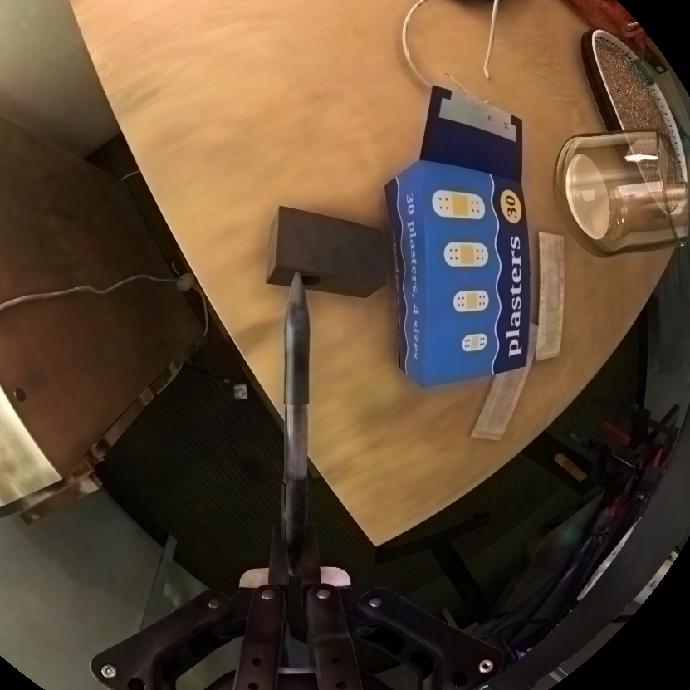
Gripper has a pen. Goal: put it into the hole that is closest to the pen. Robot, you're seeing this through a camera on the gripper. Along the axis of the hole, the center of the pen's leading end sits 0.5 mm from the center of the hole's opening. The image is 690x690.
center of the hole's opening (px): (309, 280)
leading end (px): (297, 271)
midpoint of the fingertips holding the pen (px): (294, 538)
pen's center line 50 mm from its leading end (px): (296, 401)
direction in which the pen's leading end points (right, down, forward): [0.01, -1.00, 0.04]
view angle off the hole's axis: 66°
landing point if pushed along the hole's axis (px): (297, 270)
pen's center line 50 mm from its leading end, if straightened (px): (294, 405)
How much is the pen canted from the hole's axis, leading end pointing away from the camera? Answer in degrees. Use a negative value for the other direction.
-16
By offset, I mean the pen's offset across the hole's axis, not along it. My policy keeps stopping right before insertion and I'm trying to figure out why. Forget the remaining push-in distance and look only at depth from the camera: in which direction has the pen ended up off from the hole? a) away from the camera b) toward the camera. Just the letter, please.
b
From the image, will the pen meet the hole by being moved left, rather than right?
No
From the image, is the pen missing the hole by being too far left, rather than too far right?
Yes
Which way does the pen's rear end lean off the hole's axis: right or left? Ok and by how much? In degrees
right, 1°
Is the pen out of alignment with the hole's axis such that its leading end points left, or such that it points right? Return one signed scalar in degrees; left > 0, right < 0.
1
